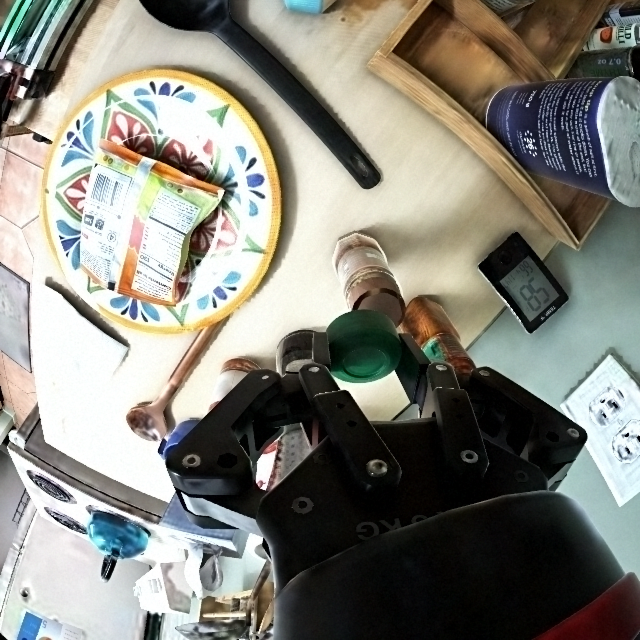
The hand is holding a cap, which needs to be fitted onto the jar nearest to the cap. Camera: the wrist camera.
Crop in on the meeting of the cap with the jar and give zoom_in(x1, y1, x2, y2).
zoom_in(270, 230, 420, 380)
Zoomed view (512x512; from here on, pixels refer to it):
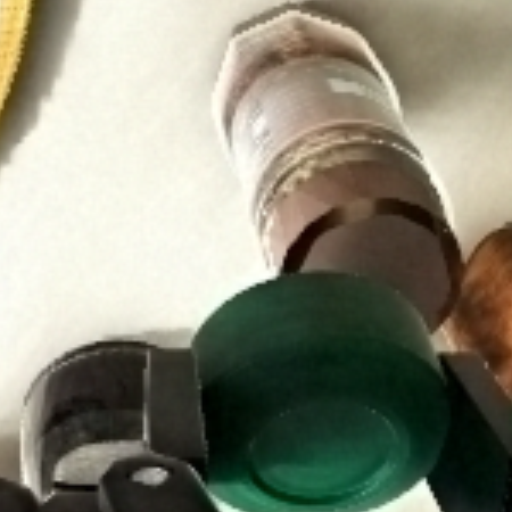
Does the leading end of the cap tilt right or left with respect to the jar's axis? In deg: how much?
right, 4°
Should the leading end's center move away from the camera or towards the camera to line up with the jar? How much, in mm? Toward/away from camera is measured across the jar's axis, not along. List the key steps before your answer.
Leading end at (309, 367), jar at (371, 286)
Gap along the axis ≈ 26.2 mm
Pushed straight on, it lands at (288, 285)
Its miss has a component of 26.3 px towards the camera
Scale that way ≈ 4.63 px/mm
Offset = 26.3 / 4.63 = 5.7 mm
Answer: away, 5.7 mm
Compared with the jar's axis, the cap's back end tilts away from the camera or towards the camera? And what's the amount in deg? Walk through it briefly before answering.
If it were straight, the cap would be seen about 36° from end-on
It's seen about 44° from end-on
Its back end leans 44 - 36 = 8° away from the camera, so its leading end points towards the camera
Answer: away, 8°
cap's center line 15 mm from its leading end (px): (320, 435)
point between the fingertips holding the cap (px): (308, 404)
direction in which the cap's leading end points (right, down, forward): [-0.02, -0.65, 0.76]
